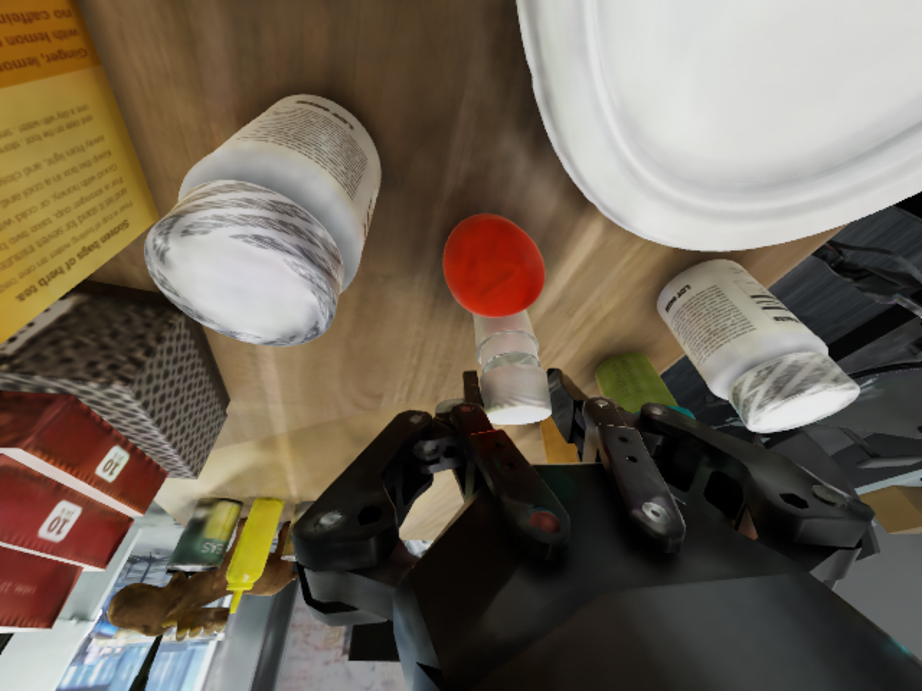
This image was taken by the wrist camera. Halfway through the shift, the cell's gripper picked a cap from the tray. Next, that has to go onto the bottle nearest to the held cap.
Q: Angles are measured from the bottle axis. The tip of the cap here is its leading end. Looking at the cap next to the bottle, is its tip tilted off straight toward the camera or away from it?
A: Its tip is tilted off toward the camera.

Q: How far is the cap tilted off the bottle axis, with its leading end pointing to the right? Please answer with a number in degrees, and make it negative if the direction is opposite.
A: +4

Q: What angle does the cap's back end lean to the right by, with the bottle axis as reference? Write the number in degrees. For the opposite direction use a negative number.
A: -4

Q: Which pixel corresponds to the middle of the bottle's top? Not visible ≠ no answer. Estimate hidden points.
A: [511, 370]

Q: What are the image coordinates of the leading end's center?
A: [512, 377]

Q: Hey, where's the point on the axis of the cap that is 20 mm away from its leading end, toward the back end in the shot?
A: [517, 417]

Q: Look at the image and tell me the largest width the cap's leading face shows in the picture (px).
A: 67 px

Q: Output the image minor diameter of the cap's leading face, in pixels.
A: 24 px

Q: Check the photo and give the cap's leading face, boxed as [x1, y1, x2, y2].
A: [479, 364, 546, 389]

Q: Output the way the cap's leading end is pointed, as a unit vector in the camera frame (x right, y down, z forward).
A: [-0.04, -0.89, 0.46]

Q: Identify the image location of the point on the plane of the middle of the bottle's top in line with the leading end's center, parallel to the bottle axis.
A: [510, 368]

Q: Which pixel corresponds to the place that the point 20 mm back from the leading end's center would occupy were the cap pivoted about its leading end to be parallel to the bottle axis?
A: [519, 413]

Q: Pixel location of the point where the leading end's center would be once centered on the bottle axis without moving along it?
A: [512, 379]

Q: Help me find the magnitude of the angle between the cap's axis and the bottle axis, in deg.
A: 15 deg
